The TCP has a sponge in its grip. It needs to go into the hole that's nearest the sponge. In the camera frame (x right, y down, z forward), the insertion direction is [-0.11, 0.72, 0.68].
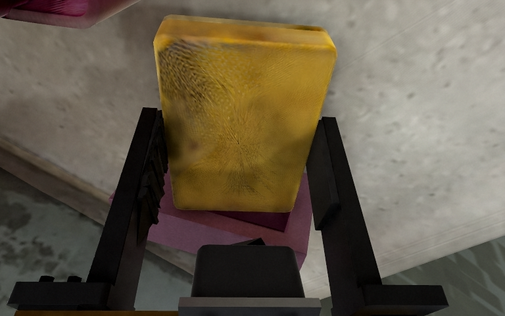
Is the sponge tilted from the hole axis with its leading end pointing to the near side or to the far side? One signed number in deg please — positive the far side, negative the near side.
0
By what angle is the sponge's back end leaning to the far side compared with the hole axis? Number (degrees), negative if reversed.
0
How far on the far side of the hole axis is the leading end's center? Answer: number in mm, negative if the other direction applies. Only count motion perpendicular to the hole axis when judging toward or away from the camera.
3
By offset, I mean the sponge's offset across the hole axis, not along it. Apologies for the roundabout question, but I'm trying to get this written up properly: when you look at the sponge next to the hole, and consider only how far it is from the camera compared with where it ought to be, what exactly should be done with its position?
Move it closer to the camera
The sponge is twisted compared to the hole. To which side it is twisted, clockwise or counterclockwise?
Counterclockwise
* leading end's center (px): (234, 198)
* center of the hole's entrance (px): (233, 203)
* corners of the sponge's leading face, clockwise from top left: (180, 183), (286, 187), (290, 213), (175, 210)
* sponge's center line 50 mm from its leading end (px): (239, 137)
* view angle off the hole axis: 38°
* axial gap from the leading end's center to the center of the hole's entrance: 1 mm
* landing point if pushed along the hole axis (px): (234, 199)
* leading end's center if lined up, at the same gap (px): (233, 201)
